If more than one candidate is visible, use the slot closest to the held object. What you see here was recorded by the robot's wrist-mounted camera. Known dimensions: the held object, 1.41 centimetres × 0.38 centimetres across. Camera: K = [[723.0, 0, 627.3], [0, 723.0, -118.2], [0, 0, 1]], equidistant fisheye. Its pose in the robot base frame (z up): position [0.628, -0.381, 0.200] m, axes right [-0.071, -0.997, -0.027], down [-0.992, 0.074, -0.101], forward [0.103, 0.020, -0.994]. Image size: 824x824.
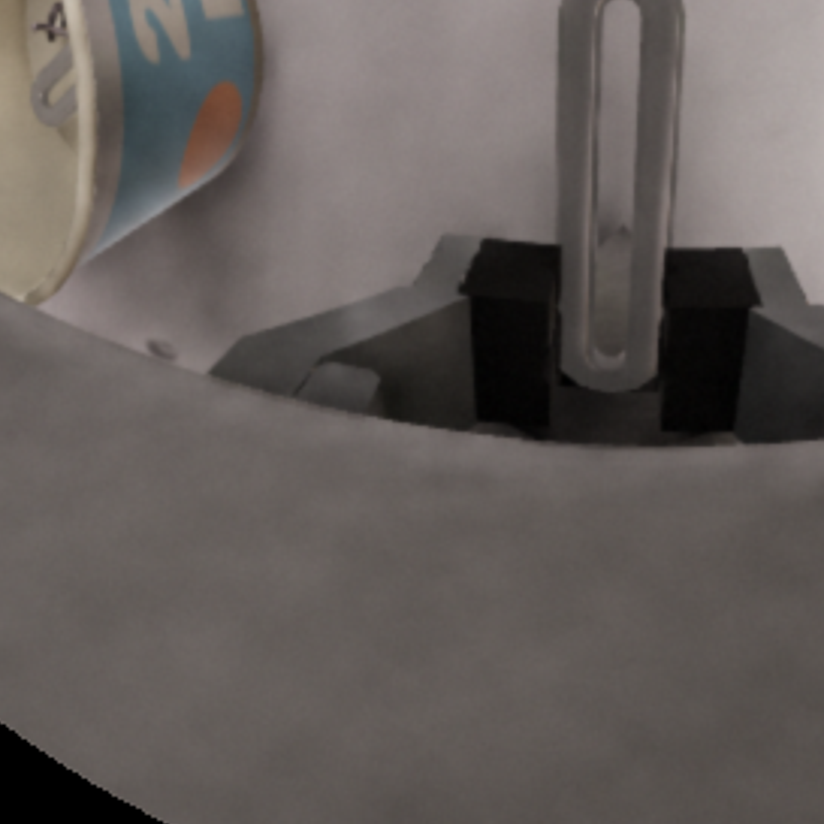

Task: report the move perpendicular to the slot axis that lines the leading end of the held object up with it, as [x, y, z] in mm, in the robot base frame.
[0.0, 0.3, -2.7]
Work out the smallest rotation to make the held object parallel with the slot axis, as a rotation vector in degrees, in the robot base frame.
[1, 6, 0]
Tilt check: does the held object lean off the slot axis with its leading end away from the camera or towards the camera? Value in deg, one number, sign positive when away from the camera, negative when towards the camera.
6
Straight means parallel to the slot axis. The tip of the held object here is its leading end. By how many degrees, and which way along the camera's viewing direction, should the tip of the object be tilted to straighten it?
6° toward the camera
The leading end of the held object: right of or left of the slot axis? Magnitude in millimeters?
0 mm
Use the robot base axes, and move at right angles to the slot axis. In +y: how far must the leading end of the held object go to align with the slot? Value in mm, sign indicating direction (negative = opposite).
0
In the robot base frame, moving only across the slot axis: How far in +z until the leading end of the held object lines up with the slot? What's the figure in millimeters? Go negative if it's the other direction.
-3
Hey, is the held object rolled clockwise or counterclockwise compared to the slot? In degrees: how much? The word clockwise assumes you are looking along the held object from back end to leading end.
0°
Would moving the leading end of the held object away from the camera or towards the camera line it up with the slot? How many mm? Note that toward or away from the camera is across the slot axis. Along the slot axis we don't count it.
away, 3 mm
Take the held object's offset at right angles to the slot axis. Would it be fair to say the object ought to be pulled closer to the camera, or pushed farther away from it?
pushed
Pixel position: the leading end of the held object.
[608, 387]
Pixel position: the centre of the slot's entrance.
[607, 379]
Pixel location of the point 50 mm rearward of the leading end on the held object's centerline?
[621, 40]
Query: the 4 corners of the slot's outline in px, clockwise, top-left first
[553, 365], [664, 372], [664, 392], [548, 385]
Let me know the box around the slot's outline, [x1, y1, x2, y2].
[548, 365, 664, 392]
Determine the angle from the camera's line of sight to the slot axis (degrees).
56°
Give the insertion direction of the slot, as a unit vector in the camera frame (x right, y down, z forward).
[-0.04, 0.99, -0.10]
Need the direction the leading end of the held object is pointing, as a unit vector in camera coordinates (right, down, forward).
[-0.04, 1.00, 0.01]
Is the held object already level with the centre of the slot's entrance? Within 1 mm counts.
yes
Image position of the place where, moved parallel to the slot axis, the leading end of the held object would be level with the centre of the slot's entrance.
[608, 389]
